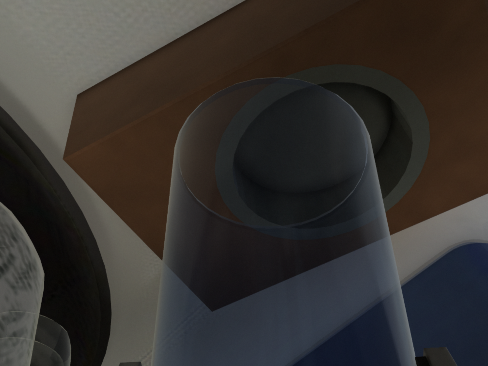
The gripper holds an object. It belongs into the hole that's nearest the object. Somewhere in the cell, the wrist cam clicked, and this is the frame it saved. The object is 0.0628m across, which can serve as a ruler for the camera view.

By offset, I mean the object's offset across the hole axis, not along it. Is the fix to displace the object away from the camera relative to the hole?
Yes
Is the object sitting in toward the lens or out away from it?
in
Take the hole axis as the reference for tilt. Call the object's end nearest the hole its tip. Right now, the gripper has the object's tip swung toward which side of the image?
Right
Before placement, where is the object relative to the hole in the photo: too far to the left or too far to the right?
It's too far to the left.
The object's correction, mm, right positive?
16 mm
